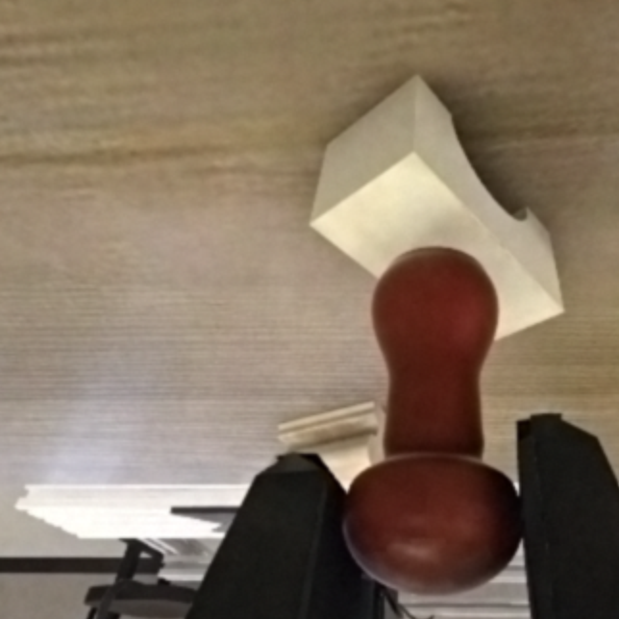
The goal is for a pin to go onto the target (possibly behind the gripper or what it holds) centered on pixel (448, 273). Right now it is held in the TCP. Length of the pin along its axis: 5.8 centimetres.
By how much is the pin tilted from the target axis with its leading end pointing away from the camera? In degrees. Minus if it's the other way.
-3
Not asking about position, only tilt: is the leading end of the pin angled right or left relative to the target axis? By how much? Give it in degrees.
0 degrees
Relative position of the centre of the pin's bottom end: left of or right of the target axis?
Left
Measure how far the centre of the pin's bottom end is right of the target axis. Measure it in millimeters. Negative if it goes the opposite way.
-2.9
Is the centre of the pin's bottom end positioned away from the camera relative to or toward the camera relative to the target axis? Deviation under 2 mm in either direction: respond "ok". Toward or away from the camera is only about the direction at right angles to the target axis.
Toward
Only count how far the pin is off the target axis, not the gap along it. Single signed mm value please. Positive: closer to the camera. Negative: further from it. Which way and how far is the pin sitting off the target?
8.3
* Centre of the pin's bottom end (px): (435, 280)
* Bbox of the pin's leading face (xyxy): [382, 244, 488, 310]
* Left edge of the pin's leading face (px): (382, 280)
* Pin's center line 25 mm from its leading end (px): (433, 387)
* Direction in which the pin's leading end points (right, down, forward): [0.02, -0.82, 0.58]
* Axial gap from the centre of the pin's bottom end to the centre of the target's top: 9.6 mm
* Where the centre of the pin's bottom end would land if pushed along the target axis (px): (435, 247)
